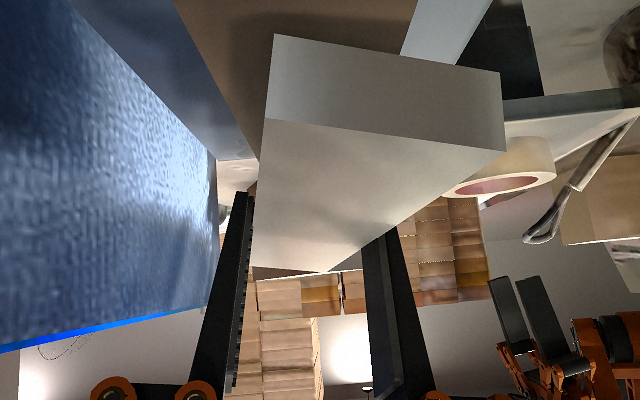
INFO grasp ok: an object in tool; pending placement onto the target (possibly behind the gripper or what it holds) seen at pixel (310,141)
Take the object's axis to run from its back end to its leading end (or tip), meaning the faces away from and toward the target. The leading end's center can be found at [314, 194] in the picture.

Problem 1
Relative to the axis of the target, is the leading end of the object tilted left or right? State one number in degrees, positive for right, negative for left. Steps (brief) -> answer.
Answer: Leading end at [314, 194]
10 mm back along its center line: [313, 218]
If it were straight, that would be at [317, 219]
The difference has a component of 3.9 px left
At about 2.61 px/mm, that's 3.9 / 2.61 = 1.5 mm
Its back end leans asin(1.5 / 10) = 9° that way, so its leading end points right
Answer: 9
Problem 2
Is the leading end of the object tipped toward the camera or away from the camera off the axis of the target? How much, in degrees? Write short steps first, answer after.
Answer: If it were straight, the object would be seen about 78° from end-on
It's seen about 71° from end-on
Its back end leans 78 - 71 = 7° toward the camera, so its leading end points away from the camera
Answer: Away, 7 degrees
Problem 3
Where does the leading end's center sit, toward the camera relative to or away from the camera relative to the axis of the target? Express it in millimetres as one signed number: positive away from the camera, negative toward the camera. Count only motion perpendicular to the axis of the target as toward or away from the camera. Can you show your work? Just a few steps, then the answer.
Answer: Leading end at [314, 194], target at [310, 141]
Gap along the axis ≈ 17.6 mm
Pushed straight on, it lands at [310, 151]
Its miss has a component of 9.9 px away from the camera
Scale that way ≈ 0.83 px/mm
Offset = 9.9 / 0.83 = 11.9 mm
Answer: 11.9
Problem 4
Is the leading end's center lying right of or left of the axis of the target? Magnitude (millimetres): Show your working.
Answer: Leading end at [314, 194], target at [310, 141]
Gap along the axis ≈ 17.6 mm
Pushed straight on, it lands at [310, 151]
Its miss has a component of 1.0 px left
Scale that way ≈ 2.61 px/mm
Offset = 1.0 / 2.61 = 0.4 mm
Answer: Left, 0.4 mm
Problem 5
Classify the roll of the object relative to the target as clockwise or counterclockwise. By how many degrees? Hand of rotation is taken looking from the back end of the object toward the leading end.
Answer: Clockwise, 11 degrees
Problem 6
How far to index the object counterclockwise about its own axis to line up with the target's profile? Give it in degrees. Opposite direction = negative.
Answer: 11
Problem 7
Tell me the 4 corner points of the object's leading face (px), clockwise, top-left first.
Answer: [274, 33], [499, 72], [327, 243], [251, 236]
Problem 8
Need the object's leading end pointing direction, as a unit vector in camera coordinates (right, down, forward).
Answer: [0.06, -0.95, 0.31]
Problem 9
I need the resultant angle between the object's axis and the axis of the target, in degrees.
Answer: 11 degrees
